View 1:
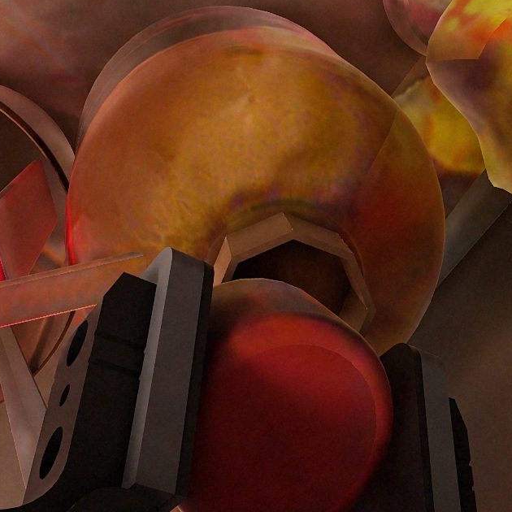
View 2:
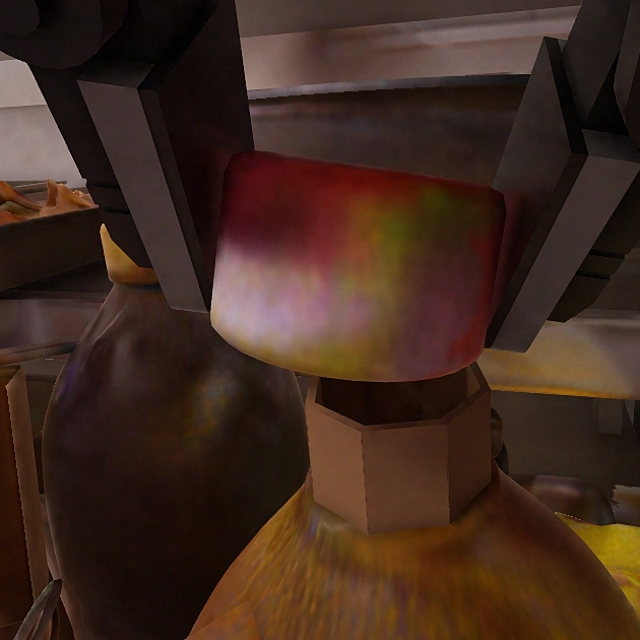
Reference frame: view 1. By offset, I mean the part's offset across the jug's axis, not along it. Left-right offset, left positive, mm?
11.4 mm

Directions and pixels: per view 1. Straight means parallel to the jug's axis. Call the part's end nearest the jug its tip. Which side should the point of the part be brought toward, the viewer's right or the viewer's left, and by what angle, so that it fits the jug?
The viewer's right, 12°

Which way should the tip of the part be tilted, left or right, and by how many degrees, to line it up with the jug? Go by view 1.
Right, 12 degrees

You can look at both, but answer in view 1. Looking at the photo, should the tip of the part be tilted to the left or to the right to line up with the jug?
To the right.

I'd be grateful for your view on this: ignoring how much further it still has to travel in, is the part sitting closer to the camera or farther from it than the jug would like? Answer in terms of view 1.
farther

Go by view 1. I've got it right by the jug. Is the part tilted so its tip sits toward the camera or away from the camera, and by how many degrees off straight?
Tip toward the camera, 4°
